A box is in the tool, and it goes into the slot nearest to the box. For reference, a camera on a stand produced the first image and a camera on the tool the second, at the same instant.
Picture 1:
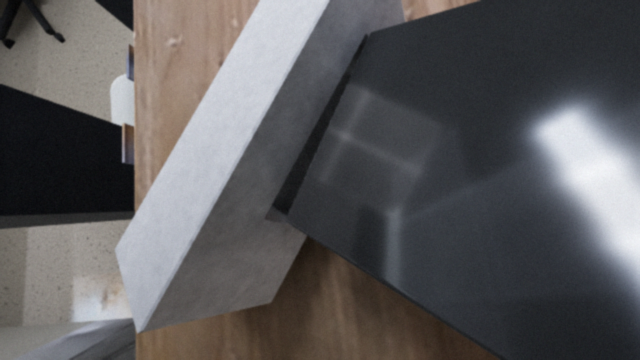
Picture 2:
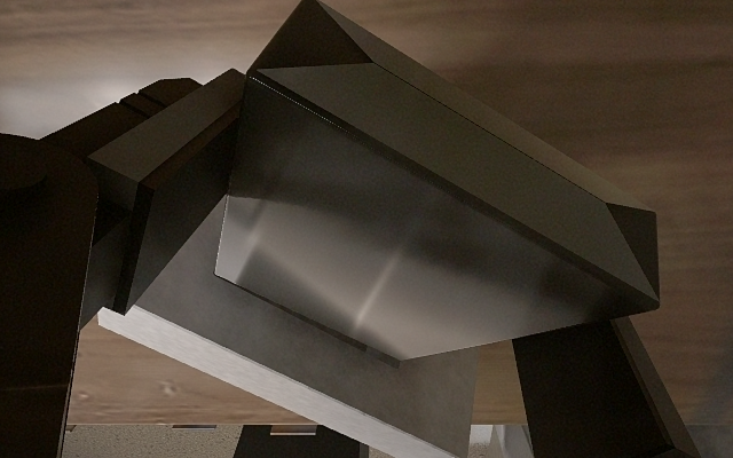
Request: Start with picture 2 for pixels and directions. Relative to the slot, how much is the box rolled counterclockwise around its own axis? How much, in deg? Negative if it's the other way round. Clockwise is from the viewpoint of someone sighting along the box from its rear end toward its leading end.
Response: 1

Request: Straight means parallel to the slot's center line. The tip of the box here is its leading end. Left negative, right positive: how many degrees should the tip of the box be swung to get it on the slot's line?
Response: -7°

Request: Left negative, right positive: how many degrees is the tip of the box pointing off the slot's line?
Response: 7°

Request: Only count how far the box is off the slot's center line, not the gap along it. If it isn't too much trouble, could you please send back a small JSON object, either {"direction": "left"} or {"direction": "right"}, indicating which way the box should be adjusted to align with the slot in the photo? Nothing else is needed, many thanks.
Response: {"direction": "right"}

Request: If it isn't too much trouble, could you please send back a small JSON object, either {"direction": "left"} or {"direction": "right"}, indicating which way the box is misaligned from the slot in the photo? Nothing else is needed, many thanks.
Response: {"direction": "left"}

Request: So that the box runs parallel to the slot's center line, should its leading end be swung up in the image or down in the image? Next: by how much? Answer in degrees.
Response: down, 6°

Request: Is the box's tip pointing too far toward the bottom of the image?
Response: No

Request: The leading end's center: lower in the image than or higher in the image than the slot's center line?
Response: lower
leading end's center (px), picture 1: (342, 135)
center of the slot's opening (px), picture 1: (331, 139)
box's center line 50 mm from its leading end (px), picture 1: (547, 160)
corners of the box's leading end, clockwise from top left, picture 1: (367, 32), (388, 72), (319, 230), (281, 219)
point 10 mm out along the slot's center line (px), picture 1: (353, 146)
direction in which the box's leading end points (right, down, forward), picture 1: [-0.69, -0.23, 0.69]
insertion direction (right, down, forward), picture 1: [-0.72, -0.36, 0.59]
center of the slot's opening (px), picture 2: (322, 296)
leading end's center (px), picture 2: (322, 294)
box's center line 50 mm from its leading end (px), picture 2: (382, 243)
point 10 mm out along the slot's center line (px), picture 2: (335, 287)
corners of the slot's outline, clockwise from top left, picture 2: (245, 220), (411, 314), (398, 369), (212, 274)
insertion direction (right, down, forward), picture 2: [-0.49, 0.43, 0.76]
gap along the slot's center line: 5 mm
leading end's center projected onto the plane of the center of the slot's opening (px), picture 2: (316, 299)
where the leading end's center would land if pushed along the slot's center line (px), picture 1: (331, 132)

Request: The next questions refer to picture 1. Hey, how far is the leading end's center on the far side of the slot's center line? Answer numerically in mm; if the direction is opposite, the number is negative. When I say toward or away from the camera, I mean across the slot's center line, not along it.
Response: -1

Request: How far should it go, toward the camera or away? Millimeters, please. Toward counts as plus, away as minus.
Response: -1 mm

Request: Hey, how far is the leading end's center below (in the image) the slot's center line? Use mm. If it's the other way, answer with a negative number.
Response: -2
